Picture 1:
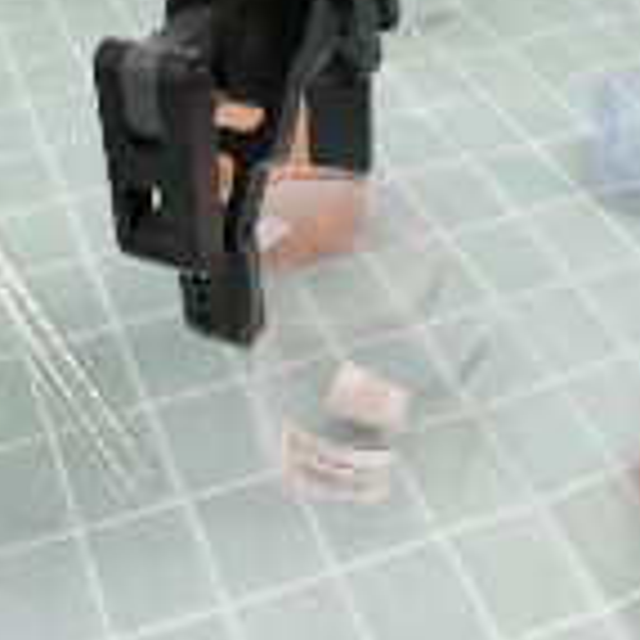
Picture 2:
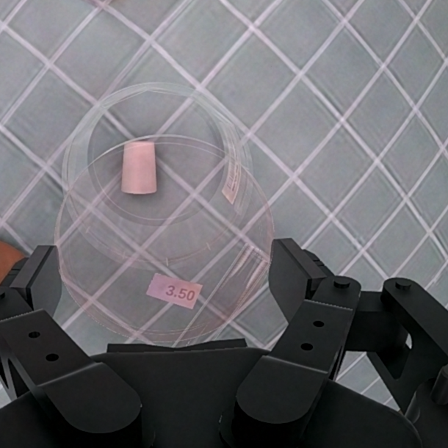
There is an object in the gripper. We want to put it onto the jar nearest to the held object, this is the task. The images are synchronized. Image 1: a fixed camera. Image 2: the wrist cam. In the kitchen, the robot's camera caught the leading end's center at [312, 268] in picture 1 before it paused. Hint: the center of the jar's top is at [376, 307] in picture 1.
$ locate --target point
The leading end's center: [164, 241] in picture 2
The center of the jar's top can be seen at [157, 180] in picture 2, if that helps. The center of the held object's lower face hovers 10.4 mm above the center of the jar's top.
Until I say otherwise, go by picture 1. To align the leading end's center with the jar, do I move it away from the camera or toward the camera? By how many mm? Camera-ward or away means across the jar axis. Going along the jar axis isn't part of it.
toward, 6.2 mm
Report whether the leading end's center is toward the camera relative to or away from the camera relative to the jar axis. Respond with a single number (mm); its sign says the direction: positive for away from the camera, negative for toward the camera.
6.2
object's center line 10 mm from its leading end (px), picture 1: [312, 244]
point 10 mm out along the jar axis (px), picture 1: [377, 284]
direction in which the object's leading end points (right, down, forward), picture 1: [0.16, 0.71, 0.68]
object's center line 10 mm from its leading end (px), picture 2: [165, 250]
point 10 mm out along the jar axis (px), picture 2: [158, 186]
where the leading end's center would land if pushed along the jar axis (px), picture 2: [163, 232]
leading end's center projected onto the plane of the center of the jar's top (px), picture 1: [312, 292]
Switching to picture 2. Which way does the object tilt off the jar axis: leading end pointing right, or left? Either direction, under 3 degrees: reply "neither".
neither
